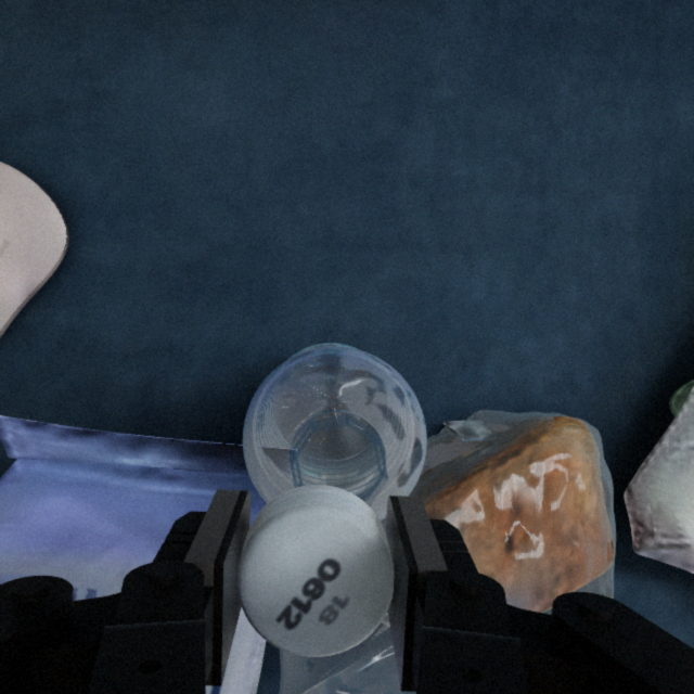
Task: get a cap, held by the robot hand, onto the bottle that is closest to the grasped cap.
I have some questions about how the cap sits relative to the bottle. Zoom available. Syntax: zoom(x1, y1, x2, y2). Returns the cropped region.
zoom(80, 334, 440, 694)
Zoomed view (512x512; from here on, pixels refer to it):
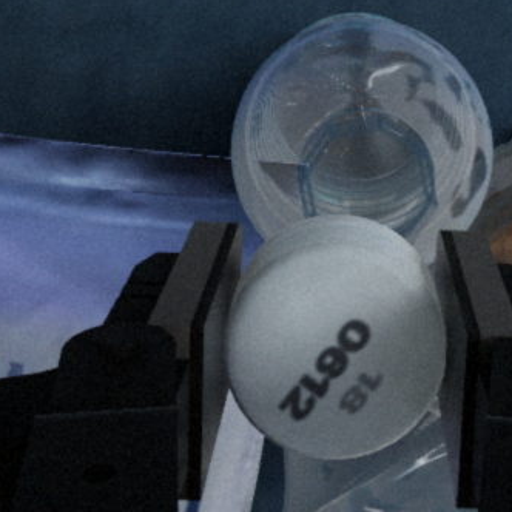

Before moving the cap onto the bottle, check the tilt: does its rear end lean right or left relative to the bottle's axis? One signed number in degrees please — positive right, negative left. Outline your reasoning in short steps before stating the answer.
Leading end at (336, 310)
10 mm back along its center line: (335, 337)
If it were straight, that would be at (336, 333)
The difference has a component of 0.5 px left
At about 7.14 px/mm, that's 0.5 / 7.14 = 0.1 mm
Its rear end leans asin(0.1 / 10) = 1° that way, so its leading end points right
=> -1

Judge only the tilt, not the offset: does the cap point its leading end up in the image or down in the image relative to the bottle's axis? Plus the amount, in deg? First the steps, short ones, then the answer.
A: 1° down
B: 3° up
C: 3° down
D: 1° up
Leading end at (336, 310)
10 mm back along its center line: (335, 337)
If it were straight, that would be at (336, 333)
The difference has a component of 3.8 px down in the image
At about 7.06 px/mm, that's 3.8 / 7.06 = 0.5 mm
Its rear end leans asin(0.5 / 10) = 3° that way, so its leading end points up in the image
=> B

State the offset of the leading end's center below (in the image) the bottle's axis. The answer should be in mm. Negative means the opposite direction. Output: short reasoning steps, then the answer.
Leading end at (336, 310), bottle at (367, 192)
Gap along the axis ≈ 25.7 mm
Pushed straight on, it lands at (336, 264)
Its miss has a component of 71.3 px down in the image
Scale that way ≈ 5.66 px/mm
Offset = 71.3 / 5.66 = 12.6 mm
=> 12.6

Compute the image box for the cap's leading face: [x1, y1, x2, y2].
[234, 211, 437, 408]

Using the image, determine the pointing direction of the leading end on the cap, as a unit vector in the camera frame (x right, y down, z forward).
[-0.03, -0.08, 1.00]

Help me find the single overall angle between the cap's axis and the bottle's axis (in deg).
3
